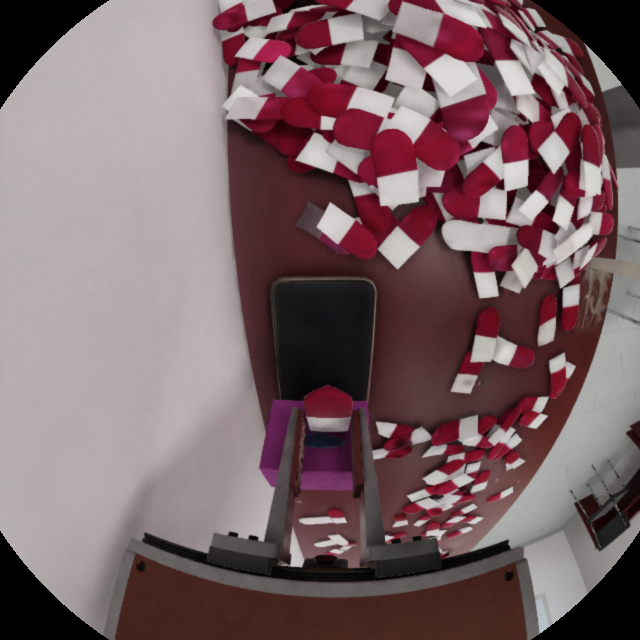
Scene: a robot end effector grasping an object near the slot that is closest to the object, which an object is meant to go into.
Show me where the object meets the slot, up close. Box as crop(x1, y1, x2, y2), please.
crop(240, 330, 380, 470)
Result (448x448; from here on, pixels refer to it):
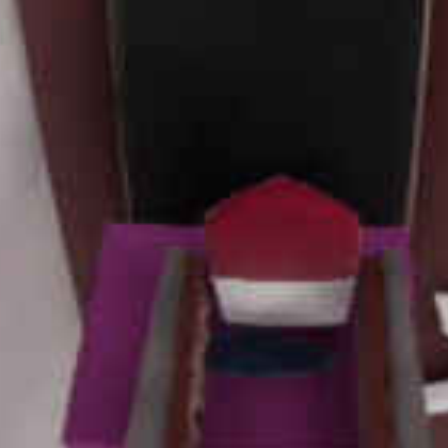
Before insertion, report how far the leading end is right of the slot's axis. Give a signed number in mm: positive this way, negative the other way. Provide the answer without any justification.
8
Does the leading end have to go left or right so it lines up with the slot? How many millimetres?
Left, 8 mm
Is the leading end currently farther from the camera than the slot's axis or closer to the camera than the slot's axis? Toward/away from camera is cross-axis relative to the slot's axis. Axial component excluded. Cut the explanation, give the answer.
Farther
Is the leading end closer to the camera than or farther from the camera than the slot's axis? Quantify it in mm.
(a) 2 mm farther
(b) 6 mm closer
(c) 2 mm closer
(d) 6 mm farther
d
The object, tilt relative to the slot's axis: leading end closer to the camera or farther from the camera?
Farther
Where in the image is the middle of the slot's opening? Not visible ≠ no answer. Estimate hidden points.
(248, 350)
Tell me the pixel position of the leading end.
(284, 314)
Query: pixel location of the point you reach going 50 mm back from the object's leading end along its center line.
(280, 198)
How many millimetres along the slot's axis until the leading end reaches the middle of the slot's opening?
3 mm
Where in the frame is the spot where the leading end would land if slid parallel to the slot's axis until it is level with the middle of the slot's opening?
(285, 322)
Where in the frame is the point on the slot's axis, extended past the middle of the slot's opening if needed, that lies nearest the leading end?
(247, 343)
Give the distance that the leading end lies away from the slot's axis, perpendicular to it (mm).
10 mm
